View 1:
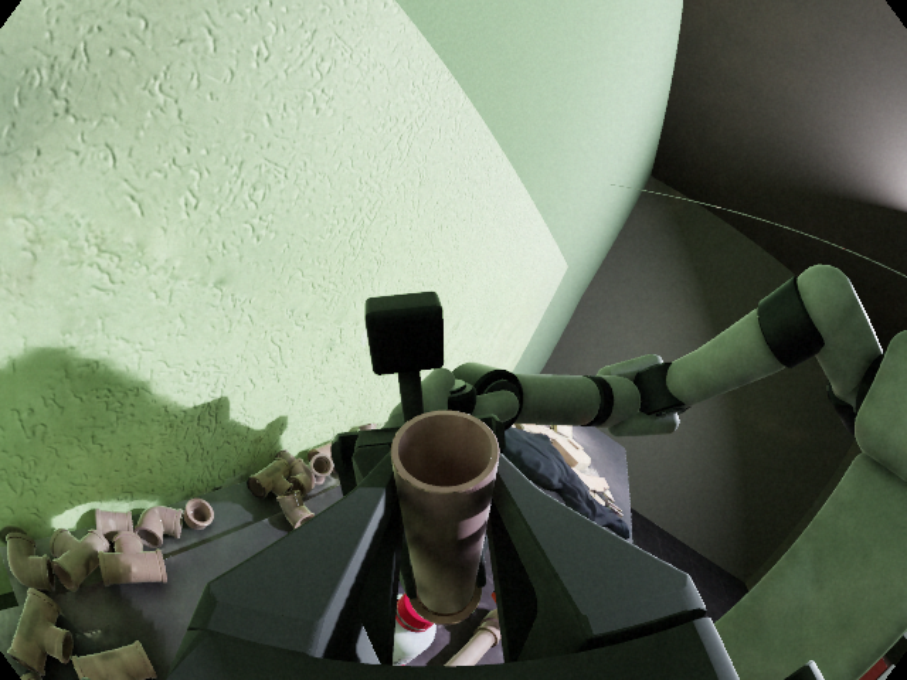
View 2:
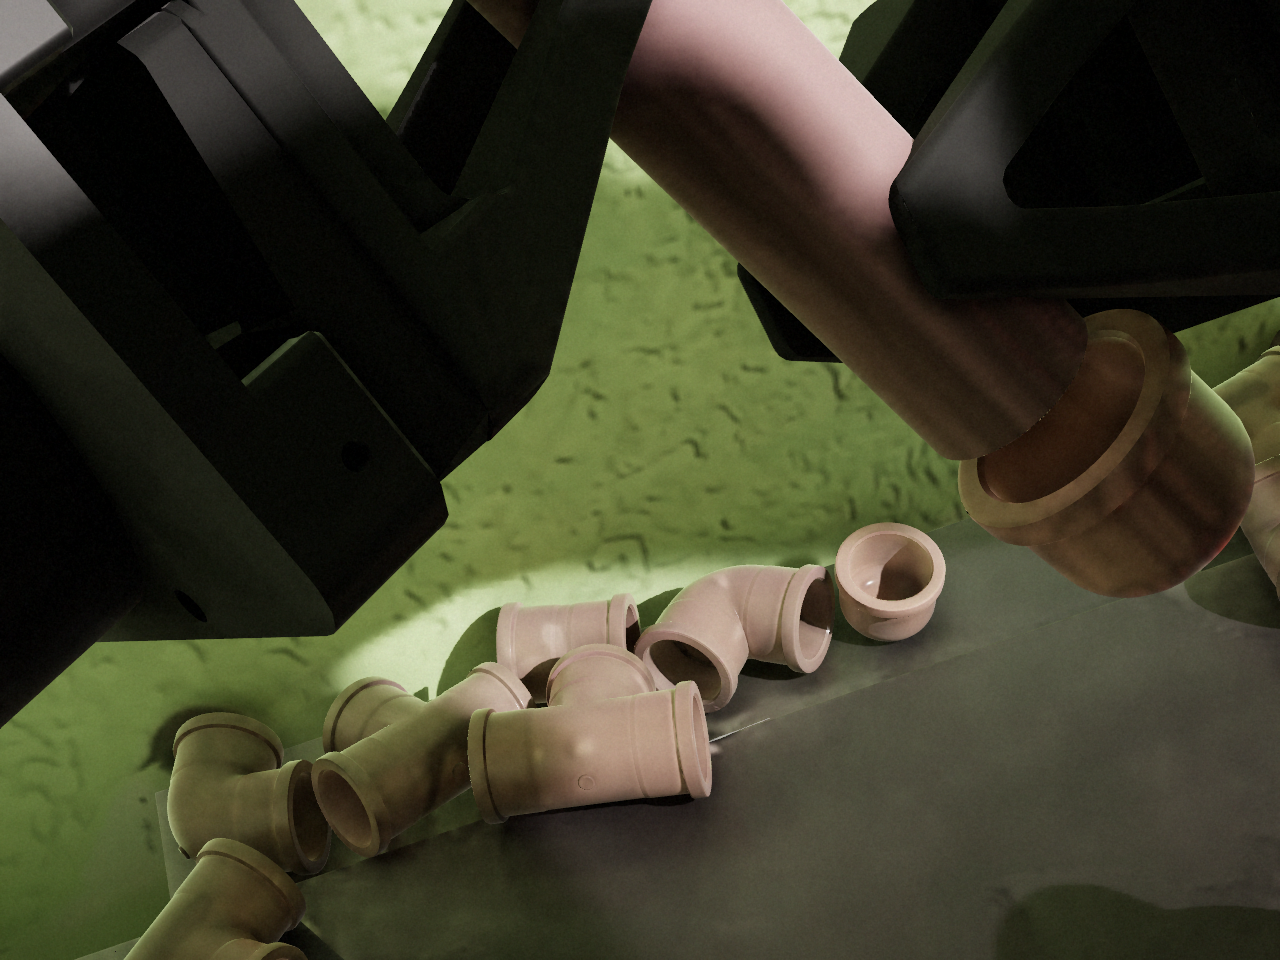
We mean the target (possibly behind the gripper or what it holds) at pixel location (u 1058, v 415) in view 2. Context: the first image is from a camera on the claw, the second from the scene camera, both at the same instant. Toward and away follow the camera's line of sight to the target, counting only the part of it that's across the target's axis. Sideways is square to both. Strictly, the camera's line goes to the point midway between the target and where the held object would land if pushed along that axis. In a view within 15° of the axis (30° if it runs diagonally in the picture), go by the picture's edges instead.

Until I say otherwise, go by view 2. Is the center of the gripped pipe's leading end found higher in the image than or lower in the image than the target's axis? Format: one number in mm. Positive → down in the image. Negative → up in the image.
1.3

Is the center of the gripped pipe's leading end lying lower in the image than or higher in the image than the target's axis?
Lower

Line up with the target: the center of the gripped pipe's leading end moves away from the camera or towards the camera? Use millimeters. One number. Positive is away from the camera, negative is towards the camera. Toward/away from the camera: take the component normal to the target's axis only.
1.5

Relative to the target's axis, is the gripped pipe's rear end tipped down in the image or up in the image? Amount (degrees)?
4° up

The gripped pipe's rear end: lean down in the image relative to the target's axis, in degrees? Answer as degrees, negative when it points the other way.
-4
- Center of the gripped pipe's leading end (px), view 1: (445, 588)
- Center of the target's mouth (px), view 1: (444, 589)
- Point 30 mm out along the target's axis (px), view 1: (443, 573)
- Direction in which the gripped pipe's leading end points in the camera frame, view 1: [-0.01, 0.82, 0.57]
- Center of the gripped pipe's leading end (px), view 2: (1007, 384)
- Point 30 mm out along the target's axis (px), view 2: (909, 284)
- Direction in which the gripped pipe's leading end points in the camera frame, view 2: [0.70, 0.61, 0.38]
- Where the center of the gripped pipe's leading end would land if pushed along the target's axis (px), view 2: (1055, 426)
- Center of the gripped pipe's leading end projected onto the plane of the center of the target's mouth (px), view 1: (445, 593)

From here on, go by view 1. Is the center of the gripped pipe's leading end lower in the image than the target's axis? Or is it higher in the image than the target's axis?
Lower

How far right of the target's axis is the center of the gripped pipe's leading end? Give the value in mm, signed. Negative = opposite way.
0.6

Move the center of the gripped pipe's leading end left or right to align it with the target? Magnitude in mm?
0.6 mm left

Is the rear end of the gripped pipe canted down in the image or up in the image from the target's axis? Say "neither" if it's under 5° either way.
neither

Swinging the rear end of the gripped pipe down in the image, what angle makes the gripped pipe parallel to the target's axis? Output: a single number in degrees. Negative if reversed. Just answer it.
4
